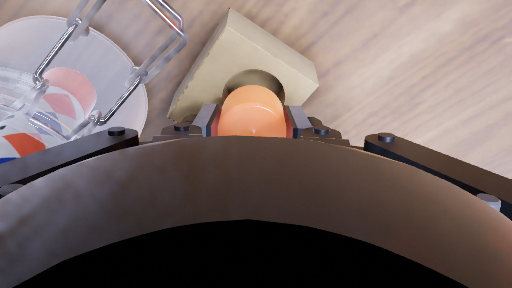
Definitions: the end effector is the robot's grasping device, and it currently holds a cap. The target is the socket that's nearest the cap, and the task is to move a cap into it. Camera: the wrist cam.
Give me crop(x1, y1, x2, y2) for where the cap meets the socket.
crop(170, 30, 310, 170)
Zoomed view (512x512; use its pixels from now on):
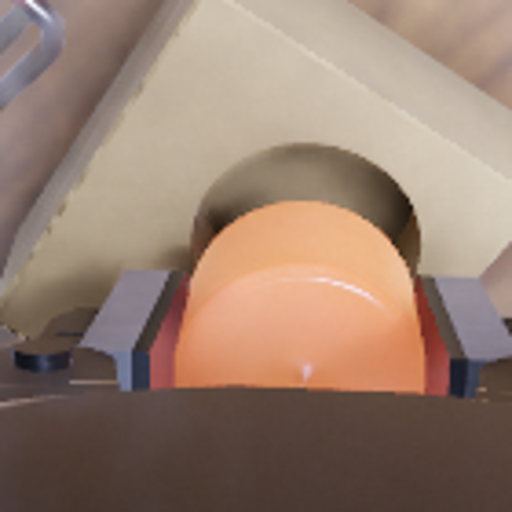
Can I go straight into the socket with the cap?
Not yet. Tilt the cap's rear end 15° further from the camera, pivoting on its leading end. Shift the cap 3.8 mm nearer to the camera. Then guide it straight in.
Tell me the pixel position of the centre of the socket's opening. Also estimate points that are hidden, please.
[306, 247]
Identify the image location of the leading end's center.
[301, 312]
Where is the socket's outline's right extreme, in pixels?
[420, 251]
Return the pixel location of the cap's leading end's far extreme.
[298, 417]
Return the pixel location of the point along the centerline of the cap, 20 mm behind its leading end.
[300, 372]
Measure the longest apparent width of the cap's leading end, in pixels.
227 px
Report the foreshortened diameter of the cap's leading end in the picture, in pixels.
215 px
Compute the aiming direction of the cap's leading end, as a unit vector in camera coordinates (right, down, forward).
[0.00, -0.39, 0.92]
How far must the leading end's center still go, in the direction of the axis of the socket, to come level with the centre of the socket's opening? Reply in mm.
8.6 mm
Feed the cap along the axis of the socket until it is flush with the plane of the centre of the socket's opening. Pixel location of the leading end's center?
[302, 273]
